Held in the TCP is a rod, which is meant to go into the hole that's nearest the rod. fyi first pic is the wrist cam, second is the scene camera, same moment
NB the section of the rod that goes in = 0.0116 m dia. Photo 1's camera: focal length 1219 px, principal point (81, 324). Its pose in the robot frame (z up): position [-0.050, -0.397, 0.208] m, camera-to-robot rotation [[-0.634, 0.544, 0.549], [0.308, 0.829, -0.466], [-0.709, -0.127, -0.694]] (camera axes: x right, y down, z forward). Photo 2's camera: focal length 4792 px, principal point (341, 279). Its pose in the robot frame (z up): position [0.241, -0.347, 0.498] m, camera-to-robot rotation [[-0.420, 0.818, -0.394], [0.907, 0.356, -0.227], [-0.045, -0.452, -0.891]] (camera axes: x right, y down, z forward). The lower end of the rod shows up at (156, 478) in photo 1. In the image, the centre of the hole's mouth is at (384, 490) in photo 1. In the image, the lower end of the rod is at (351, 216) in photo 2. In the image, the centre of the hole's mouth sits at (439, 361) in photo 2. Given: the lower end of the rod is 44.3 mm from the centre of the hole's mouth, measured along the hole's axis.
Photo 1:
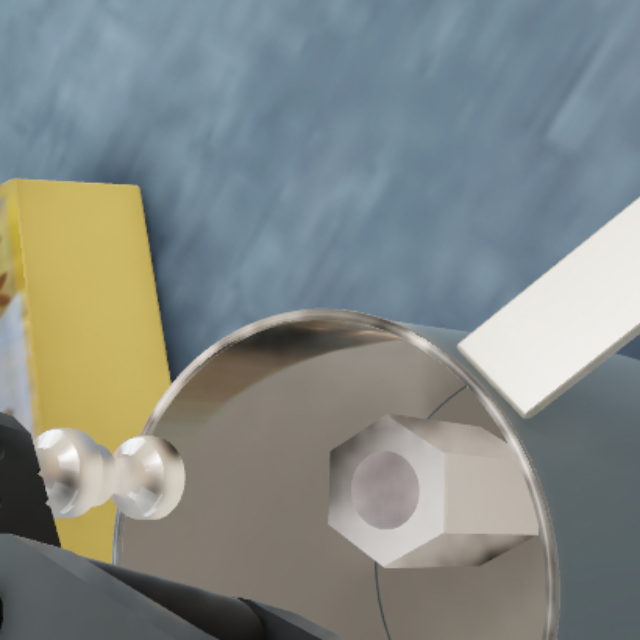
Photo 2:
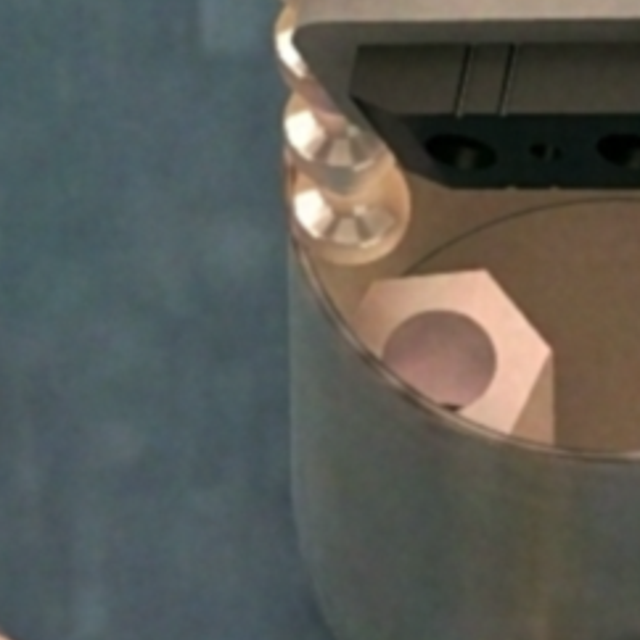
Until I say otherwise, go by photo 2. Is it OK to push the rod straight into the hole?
No. Shift the rod 8 mm to the right and 5 mm further from the camera. Then guide it straight in.
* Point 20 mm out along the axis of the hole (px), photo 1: (312, 485)
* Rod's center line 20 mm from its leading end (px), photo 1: (53, 472)
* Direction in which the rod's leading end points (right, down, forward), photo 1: [0.71, 0.12, 0.70]
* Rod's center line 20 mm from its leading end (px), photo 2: (343, 119)
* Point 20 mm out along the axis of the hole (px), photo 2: (433, 277)
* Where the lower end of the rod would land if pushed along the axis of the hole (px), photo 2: (369, 407)
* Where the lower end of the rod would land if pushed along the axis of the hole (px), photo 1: (335, 488)
